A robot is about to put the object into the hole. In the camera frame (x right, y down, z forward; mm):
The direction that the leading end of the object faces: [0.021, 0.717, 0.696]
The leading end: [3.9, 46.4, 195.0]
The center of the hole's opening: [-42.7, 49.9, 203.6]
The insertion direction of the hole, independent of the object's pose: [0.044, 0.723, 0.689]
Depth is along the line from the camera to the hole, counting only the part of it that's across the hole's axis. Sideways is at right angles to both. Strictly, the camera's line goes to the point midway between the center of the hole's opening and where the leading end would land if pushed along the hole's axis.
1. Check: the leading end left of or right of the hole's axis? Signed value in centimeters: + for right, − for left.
4.5
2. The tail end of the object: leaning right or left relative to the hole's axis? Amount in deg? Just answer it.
right, 1°
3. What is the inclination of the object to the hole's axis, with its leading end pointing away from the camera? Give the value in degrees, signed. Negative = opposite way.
1
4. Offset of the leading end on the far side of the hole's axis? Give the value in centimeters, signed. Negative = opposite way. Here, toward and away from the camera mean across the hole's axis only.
-1.5
